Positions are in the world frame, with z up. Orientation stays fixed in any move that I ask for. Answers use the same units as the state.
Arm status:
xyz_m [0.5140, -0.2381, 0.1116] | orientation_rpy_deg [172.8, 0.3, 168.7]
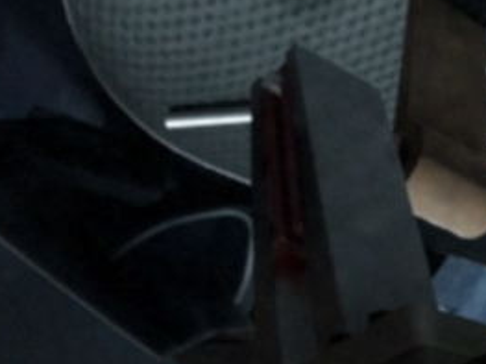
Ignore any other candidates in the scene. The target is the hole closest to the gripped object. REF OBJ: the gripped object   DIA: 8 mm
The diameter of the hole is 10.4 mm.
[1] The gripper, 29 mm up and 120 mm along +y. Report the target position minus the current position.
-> [0.0000, 0.1200, 0.0290]
